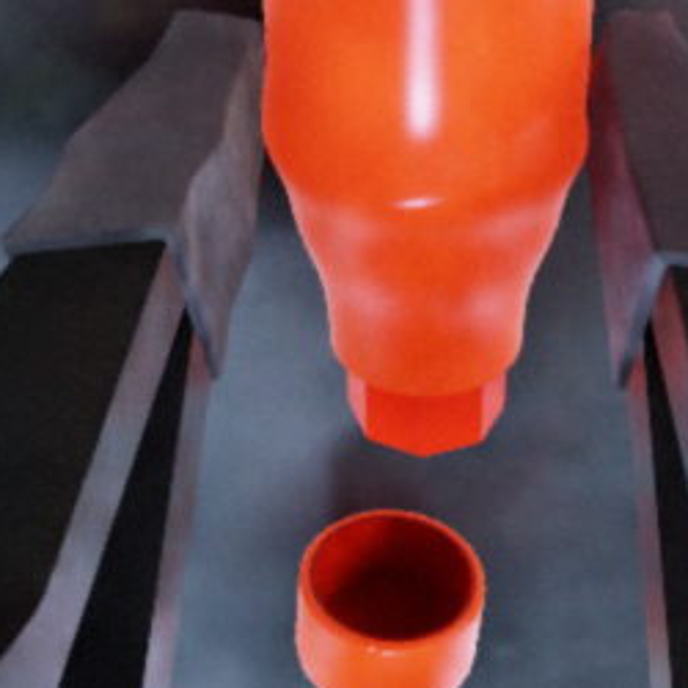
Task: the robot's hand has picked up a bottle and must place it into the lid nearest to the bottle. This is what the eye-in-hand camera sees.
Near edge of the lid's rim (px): (385, 638)
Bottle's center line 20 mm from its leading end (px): (427, 243)
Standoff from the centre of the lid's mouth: 21 mm
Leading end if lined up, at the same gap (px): (409, 430)
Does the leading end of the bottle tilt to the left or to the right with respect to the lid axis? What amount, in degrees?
5° right
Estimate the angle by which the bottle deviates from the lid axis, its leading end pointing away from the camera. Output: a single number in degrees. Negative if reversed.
-1
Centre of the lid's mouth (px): (392, 575)
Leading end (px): (426, 404)
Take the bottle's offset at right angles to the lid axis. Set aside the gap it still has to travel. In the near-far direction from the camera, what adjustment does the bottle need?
Move it nearer the camera.
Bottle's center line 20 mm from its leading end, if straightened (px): (445, 246)
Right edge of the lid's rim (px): (472, 584)
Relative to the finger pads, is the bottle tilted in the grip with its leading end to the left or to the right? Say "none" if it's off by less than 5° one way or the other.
none
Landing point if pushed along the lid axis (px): (408, 547)
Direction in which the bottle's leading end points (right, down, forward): [0.00, 0.81, 0.59]
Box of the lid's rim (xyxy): [314, 517, 471, 638]
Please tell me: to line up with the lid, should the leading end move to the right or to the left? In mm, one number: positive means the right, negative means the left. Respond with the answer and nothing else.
-1
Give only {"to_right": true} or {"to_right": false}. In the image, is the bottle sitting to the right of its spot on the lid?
{"to_right": true}
